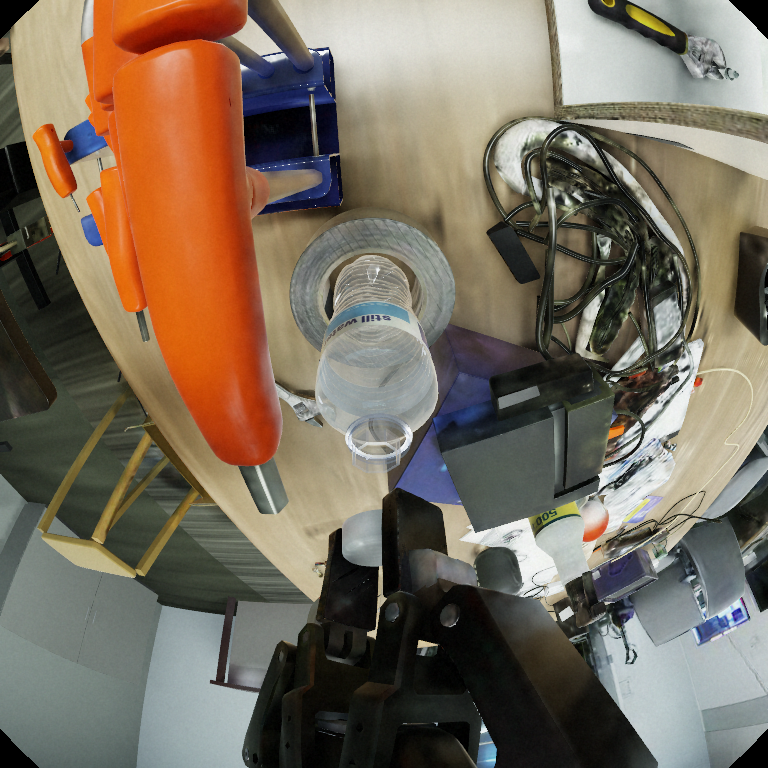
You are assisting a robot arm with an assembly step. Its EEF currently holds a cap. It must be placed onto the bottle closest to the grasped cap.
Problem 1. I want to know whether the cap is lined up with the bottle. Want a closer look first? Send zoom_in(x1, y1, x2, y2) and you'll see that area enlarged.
zoom_in(290, 430, 490, 630)
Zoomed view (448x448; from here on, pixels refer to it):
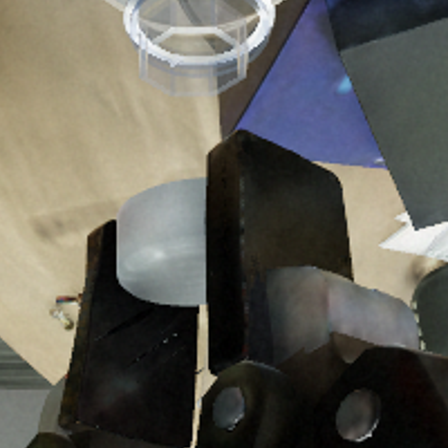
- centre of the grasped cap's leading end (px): (198, 216)
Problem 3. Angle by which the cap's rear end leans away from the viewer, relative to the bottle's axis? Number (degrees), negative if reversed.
2
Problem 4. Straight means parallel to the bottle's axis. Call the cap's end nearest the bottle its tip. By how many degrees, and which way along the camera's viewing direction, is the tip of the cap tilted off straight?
2° toward the camera
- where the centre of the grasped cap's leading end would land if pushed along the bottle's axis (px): (193, 63)
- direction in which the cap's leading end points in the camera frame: [-0.11, -0.65, 0.75]
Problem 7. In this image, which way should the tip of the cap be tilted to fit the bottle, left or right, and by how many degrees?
Right, 4 degrees
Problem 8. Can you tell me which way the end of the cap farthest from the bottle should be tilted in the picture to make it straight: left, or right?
Left
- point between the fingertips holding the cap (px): (207, 200)
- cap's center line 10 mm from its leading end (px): (205, 272)
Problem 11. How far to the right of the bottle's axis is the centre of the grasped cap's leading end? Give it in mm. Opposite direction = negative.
0.2
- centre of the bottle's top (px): (192, 64)
